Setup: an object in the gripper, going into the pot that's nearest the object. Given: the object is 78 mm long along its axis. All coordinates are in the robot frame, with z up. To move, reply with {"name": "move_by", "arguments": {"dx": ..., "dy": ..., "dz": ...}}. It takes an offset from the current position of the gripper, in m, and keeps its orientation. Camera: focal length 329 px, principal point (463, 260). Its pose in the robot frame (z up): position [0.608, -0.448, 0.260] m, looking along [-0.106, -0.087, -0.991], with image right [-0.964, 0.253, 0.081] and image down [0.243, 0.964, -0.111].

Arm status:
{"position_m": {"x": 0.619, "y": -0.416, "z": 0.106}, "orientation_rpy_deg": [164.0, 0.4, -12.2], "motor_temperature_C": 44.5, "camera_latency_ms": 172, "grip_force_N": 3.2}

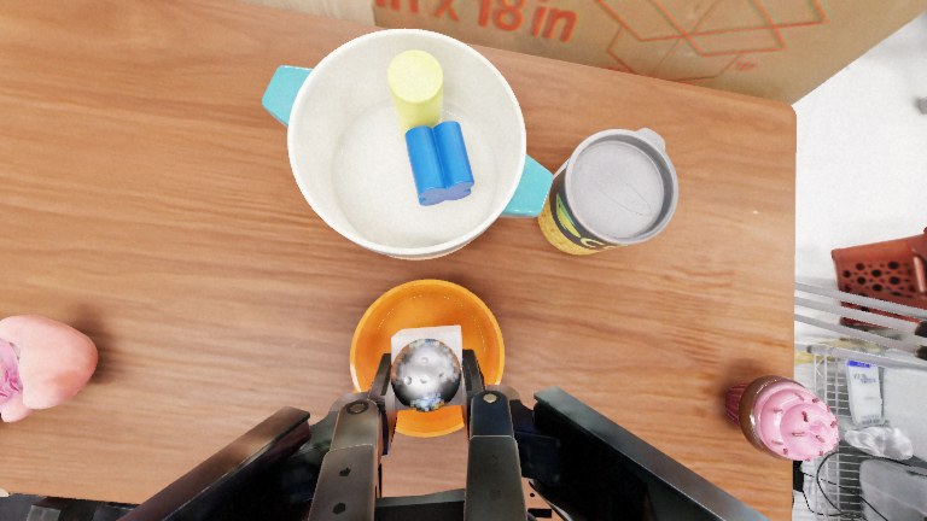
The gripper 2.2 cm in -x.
{"name": "move_by", "arguments": {"dx": -0.022, "dy": 0.000, "dz": 0.000}}
